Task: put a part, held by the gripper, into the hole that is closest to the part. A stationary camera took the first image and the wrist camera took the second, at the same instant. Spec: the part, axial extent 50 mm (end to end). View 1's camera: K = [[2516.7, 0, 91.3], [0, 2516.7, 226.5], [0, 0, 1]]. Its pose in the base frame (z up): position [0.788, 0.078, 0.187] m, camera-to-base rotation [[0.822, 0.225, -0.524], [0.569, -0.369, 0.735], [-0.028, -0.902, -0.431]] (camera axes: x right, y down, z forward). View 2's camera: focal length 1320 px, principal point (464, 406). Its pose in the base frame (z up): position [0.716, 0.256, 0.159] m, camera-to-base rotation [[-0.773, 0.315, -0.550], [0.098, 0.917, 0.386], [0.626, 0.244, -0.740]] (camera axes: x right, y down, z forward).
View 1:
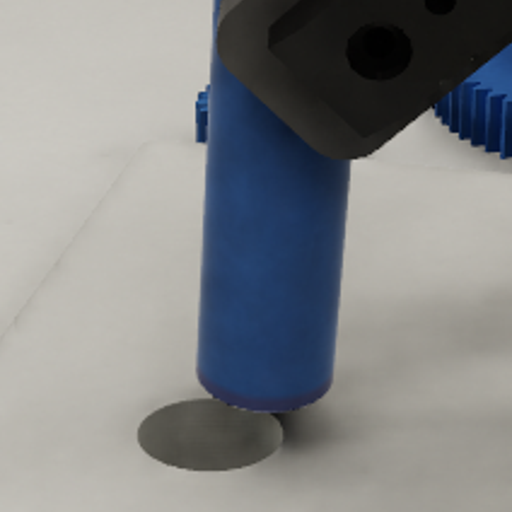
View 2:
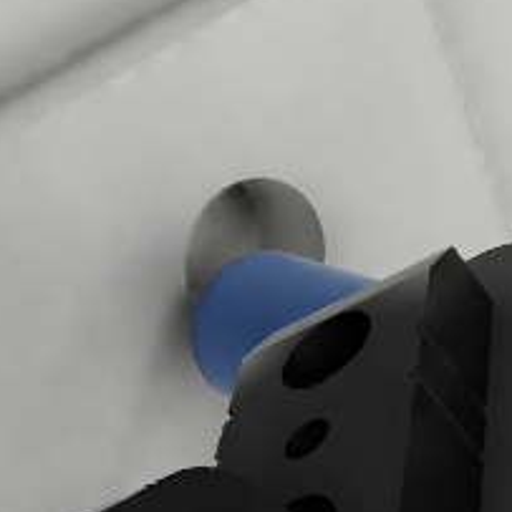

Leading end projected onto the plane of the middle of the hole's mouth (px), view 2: (230, 315)
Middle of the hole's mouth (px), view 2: (257, 258)
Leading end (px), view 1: (264, 375)
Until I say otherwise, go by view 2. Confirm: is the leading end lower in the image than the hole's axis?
Yes
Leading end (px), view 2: (262, 327)
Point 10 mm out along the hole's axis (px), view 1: (209, 358)
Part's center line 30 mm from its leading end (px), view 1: (279, 151)
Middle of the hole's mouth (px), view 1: (209, 433)
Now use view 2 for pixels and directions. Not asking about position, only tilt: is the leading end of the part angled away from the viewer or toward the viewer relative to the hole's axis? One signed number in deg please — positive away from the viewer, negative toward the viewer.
+6
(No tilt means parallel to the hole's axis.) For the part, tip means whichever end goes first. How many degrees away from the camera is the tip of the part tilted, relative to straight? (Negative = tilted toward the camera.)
6°
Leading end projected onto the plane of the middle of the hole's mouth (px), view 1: (264, 424)
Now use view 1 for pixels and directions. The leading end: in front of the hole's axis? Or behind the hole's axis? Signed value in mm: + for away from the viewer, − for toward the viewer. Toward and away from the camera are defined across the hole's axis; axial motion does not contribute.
+2.1
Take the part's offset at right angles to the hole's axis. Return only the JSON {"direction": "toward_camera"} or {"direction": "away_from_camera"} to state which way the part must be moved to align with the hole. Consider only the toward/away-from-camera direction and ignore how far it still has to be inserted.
{"direction": "toward_camera"}
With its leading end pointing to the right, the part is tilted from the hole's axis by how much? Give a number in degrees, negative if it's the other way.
-3
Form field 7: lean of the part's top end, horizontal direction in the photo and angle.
Right, 3°
